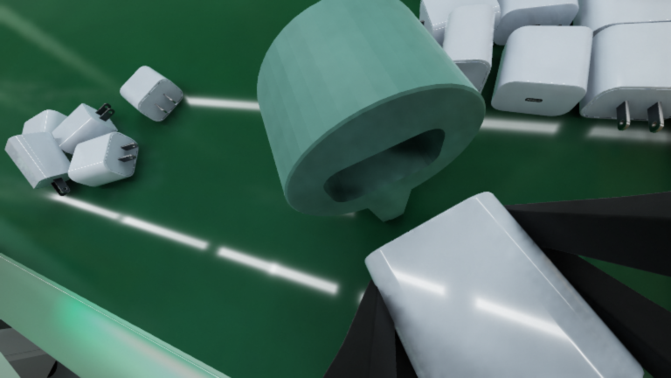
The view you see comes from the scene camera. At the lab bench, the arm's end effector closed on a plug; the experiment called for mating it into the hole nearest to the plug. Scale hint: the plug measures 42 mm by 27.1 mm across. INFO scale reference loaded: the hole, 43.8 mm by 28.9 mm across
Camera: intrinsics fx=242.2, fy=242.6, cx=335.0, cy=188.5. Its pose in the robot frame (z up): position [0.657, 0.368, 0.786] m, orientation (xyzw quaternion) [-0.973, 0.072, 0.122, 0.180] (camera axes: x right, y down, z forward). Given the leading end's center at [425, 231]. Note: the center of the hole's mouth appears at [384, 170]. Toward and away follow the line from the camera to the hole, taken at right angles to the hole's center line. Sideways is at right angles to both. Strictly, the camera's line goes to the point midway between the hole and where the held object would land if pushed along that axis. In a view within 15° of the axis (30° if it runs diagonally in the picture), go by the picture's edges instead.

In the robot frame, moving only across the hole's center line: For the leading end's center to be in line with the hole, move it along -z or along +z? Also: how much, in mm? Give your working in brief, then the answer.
Move right ≈ -3.0 mm, along [0.96, 0.25, 0.12]
Move to the far side ≈ -1.7 mm, along [0.12, 0.03, -0.99]
z: -3.0 × 0.12 + -1.7 × -0.99 = 1.3 mm
=> +z, 1.3 mm

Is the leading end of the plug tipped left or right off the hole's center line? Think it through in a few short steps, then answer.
Leading end at [425, 231]
30 mm back along its center line: [489, 332]
If it were straight, that would be at [479, 334]
The difference has a component of 9.6 px right
At about 3.97 px/mm, that's 9.6 / 3.97 = 2.4 mm
Its rear end leans asin(2.4 / 30) = 5° that way, so its leading end points left
=> left

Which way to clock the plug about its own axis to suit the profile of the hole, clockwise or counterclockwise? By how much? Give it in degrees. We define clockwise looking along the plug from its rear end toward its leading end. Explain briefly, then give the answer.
Across its leading end, its midline runs from [370, 261] to [488, 196]
Matched to the hole, that would run from [367, 260] to [486, 201]
So it's rolled about 11° counterclockwise
=> clockwise, 11°

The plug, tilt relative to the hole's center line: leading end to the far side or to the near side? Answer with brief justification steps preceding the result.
If it were straight, the plug would be seen about 83° from end-on
It's seen about 79° from end-on
Its rear end leans 83 - 79 = 4° to the near side, so its leading end points to the far side
=> far side

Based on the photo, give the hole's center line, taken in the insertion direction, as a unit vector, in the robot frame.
[-0.25, 0.97, 0.00]

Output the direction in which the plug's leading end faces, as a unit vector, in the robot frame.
[-0.32, 0.94, -0.08]
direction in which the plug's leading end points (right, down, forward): [-0.37, -0.79, 0.49]
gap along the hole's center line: 24.6 mm
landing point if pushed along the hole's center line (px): [392, 168]
